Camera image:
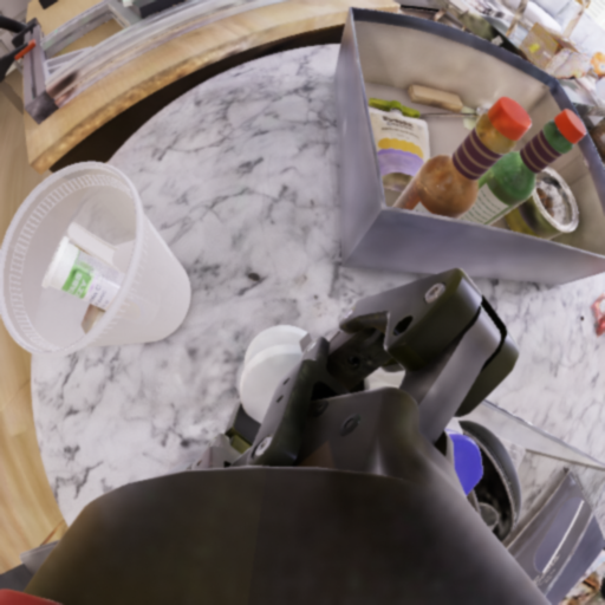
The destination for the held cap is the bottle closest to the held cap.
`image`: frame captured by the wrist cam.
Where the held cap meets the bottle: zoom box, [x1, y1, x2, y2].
[210, 290, 400, 480]
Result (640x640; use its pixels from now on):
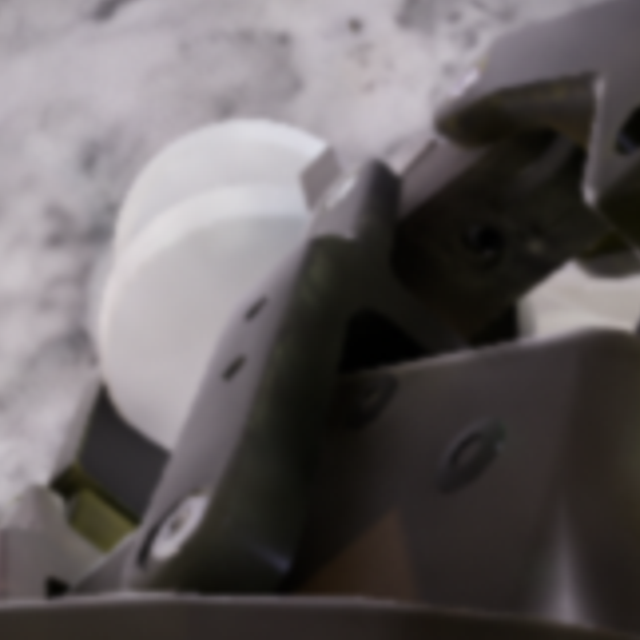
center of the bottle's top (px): [250, 262]
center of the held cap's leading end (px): [250, 320]
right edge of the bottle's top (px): [373, 261]
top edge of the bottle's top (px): [251, 139]
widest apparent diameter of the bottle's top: 245 px
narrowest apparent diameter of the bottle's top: 237 px
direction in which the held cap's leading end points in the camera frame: [-0.19, -0.24, 0.95]

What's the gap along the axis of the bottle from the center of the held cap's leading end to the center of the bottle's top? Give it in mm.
Can't tell exactly when looking along the axis: probably 6 to 24 mm. A look from the side would settle it.
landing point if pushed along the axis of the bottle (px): [250, 314]
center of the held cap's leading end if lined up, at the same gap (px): [250, 265]

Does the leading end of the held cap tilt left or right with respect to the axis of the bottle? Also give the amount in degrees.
Can't tell exactly from this view: somewhere between 31° left and 38° right. A closer look or another angle would help.

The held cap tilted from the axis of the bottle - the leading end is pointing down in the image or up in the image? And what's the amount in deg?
Can't tell exactly from this view: probably between 60° up and 9° down. A closer look or another angle would help.

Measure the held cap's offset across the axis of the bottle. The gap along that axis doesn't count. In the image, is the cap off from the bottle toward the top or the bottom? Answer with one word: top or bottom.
bottom

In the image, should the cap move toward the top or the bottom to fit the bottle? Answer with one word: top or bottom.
top
